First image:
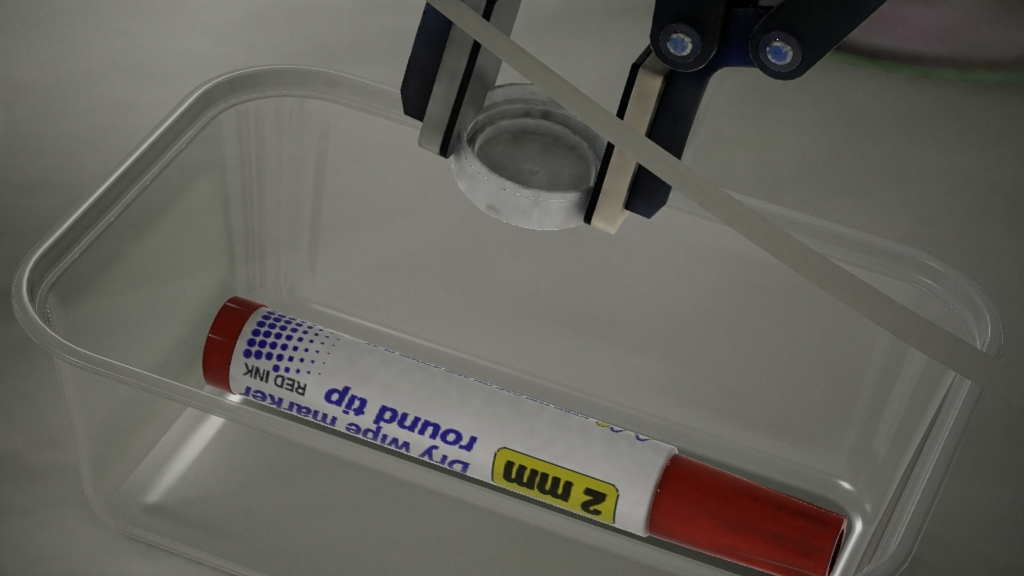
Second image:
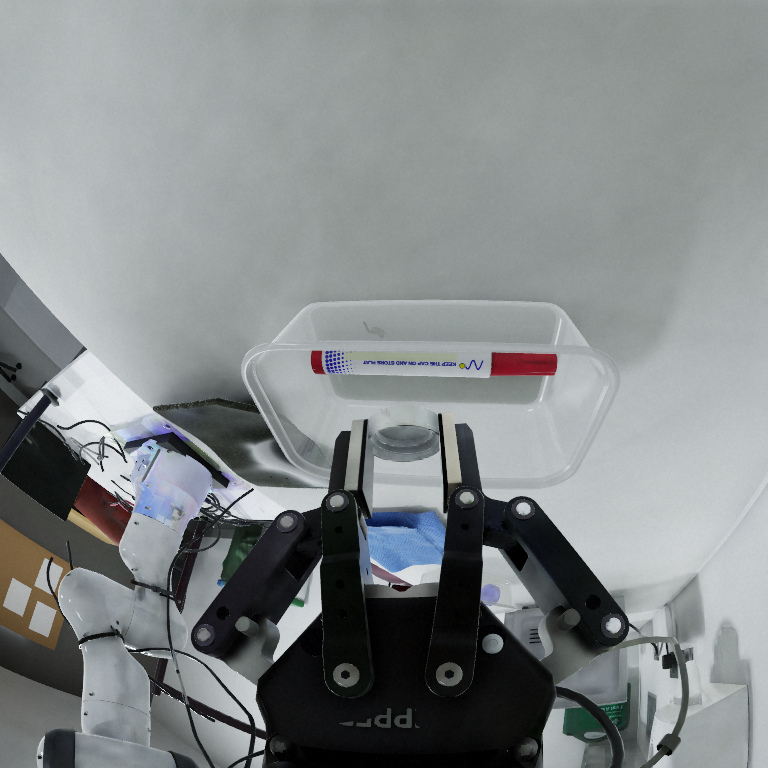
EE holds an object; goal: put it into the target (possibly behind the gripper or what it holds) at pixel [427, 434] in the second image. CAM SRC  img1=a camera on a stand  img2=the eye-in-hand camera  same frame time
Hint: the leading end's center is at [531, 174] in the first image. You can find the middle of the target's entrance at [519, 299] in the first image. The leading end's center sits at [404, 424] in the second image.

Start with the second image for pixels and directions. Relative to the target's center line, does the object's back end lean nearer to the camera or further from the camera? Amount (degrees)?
further, 5 deg

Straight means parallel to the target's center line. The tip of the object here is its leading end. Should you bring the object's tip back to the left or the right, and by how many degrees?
The right, 8°

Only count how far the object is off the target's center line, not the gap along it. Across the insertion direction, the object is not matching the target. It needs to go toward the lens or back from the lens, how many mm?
Back from the lens, 22.1 mm.

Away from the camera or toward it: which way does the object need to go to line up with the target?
away
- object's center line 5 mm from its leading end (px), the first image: [536, 155]
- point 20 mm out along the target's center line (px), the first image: [532, 212]
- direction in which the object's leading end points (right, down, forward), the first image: [-0.19, 0.71, 0.68]
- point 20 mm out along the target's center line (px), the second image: [423, 469]
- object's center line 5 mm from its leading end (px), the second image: [404, 435]
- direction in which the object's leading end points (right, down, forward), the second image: [0.01, -0.79, 0.61]
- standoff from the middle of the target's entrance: 12.0 mm
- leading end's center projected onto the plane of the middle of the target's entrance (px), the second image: [406, 403]
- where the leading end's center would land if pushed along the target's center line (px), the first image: [524, 225]

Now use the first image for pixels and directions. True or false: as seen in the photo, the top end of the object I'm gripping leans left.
False

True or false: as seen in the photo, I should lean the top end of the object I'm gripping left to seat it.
True
